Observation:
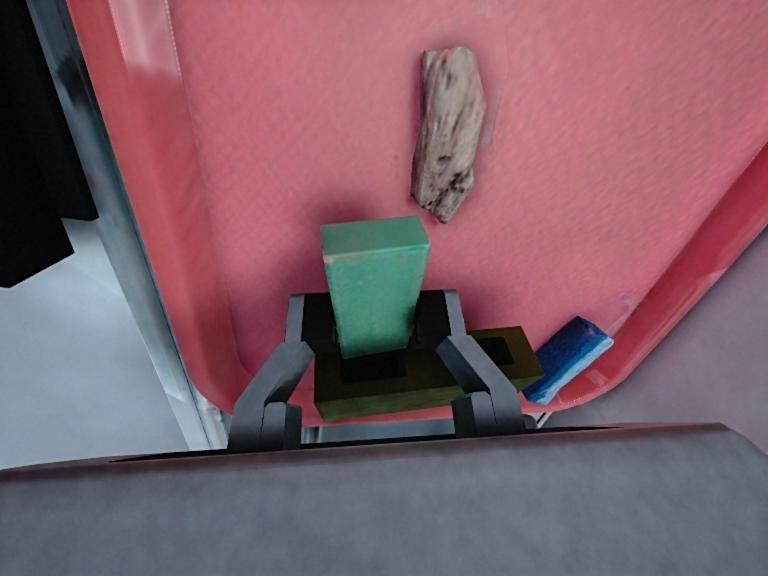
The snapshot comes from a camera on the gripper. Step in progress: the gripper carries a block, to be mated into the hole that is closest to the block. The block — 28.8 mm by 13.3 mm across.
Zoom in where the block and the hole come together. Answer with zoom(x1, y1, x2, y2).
zoom(230, 180, 500, 450)
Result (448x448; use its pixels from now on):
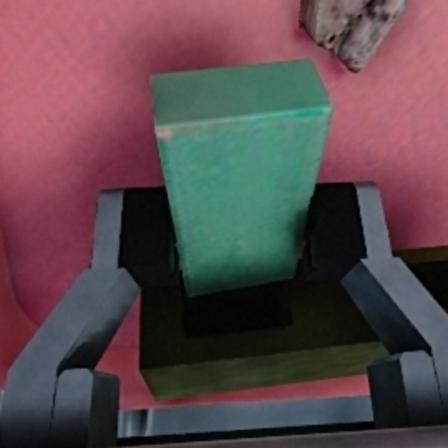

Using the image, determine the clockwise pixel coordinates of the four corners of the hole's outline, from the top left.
[179, 286], [284, 276], [293, 325], [181, 338]

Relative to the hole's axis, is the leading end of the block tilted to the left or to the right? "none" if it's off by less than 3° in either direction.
none

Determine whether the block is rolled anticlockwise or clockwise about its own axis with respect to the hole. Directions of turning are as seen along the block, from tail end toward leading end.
Anticlockwise

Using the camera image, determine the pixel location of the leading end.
[237, 266]

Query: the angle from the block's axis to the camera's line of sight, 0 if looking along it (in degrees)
27

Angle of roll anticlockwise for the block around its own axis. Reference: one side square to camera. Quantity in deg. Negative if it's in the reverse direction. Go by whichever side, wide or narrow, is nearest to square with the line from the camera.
11

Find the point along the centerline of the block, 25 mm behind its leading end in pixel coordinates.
[238, 215]

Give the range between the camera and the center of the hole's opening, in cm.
12.8 cm

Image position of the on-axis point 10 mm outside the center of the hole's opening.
[236, 290]

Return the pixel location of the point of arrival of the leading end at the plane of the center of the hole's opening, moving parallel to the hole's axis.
[236, 276]

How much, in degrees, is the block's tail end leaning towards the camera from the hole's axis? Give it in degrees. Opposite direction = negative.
-1

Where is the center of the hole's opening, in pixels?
[235, 305]

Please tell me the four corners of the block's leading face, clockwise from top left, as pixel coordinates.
[181, 253], [282, 237], [294, 279], [187, 298]

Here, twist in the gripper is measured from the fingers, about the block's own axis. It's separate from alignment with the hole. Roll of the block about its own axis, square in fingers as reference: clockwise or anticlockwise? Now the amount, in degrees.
8° anticlockwise

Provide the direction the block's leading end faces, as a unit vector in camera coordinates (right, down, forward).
[-0.04, 0.62, 0.78]

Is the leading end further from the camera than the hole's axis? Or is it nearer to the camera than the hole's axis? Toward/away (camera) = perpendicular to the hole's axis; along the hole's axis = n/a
Further

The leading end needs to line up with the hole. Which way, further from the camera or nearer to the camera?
Nearer

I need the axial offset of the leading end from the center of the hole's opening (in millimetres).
6.6
